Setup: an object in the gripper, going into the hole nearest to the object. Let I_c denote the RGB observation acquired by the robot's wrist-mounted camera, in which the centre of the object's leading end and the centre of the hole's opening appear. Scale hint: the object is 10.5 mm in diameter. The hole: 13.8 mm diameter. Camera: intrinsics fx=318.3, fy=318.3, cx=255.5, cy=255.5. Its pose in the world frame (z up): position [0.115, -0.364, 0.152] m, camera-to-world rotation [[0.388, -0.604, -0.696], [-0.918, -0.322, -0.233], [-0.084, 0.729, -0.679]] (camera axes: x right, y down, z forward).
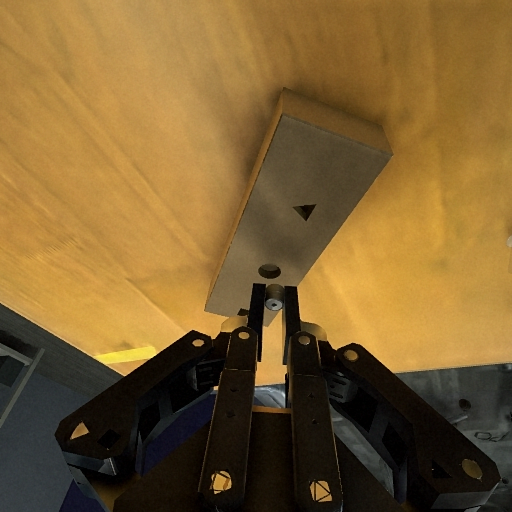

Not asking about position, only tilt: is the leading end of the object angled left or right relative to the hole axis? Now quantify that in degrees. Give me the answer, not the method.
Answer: 0 deg

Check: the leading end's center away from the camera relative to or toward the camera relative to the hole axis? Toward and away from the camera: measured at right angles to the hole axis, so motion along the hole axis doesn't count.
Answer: toward

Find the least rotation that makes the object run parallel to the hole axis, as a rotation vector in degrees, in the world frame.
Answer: [3, -5, 0]

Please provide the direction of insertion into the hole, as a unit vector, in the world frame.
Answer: [0.00, 0.00, -1.00]

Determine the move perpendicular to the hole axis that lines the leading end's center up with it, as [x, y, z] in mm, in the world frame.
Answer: [-7.4, 1.1, 0.0]

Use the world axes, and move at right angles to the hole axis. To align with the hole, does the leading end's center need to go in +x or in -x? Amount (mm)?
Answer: -x, 7.4 mm

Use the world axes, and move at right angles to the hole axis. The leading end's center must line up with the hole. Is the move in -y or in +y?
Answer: +y

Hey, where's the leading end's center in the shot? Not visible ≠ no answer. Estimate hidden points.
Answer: (275, 289)

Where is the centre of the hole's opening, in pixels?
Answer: (269, 271)

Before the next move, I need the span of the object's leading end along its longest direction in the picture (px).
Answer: 19 px

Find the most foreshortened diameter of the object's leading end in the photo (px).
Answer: 13 px

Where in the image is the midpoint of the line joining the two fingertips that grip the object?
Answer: (274, 299)

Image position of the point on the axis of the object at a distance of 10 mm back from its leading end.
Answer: (274, 303)

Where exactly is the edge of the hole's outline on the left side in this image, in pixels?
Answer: (258, 270)

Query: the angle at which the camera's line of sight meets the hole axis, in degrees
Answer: 50 deg

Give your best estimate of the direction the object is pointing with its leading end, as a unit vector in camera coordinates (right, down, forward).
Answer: [0.09, -0.66, 0.75]

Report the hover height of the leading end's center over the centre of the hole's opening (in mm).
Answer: 18.4 mm

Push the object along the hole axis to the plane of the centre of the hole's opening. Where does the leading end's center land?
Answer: (276, 265)

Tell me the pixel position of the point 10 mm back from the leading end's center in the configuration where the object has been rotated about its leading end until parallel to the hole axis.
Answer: (274, 305)
